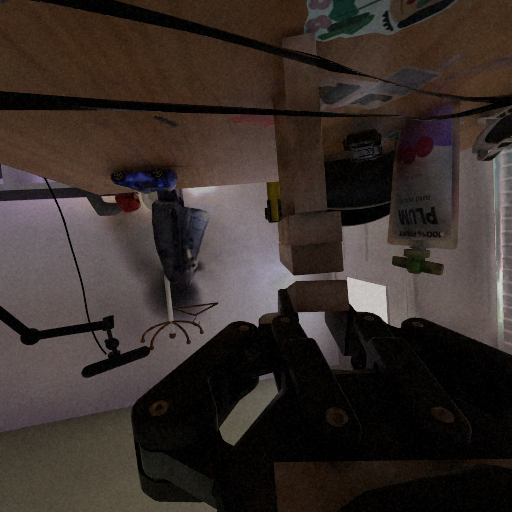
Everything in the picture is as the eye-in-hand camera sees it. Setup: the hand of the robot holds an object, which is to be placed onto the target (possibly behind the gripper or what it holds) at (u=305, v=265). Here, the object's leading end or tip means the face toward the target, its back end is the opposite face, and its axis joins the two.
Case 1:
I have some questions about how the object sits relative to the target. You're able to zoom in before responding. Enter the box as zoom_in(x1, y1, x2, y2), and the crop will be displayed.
zoom_in(240, 210, 380, 350)
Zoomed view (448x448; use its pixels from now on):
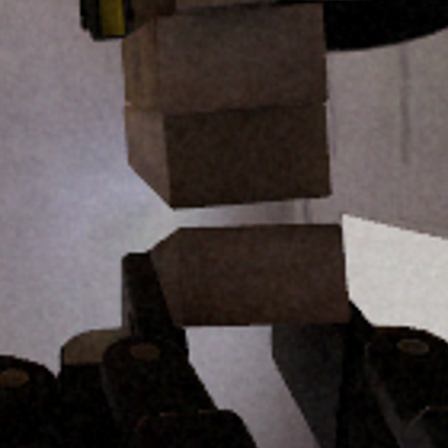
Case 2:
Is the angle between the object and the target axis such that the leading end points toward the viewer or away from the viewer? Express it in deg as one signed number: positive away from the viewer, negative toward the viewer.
16
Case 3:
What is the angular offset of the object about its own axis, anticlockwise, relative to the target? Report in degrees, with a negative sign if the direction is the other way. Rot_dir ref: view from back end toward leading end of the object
-1
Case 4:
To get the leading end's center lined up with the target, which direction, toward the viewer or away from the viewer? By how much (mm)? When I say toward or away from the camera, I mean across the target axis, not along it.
Can't tell exactly from this view: somewhere between 0.0 mm and 22.0 mm away. A closer look or another angle would help.
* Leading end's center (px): (212, 246)
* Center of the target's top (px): (208, 178)
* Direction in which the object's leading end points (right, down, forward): [-0.03, -0.98, 0.20]
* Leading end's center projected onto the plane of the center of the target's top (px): (207, 182)
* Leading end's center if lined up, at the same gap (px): (212, 240)
